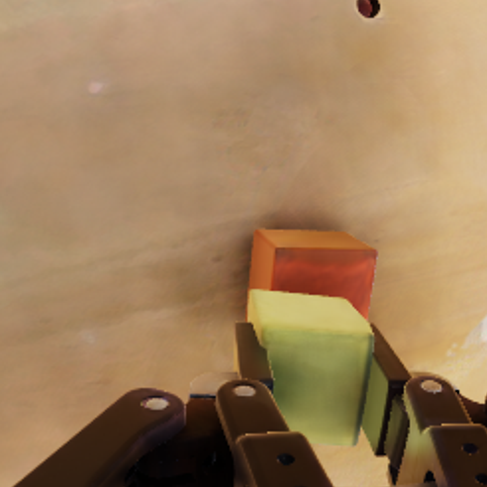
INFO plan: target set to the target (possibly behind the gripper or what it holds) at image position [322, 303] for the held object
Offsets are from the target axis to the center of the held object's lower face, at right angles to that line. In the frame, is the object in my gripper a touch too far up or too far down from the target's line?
down
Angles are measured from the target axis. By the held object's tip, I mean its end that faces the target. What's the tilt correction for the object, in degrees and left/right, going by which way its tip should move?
15° left
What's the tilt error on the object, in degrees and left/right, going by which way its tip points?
15° right
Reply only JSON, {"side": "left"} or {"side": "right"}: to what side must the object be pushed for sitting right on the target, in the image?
{"side": "right"}
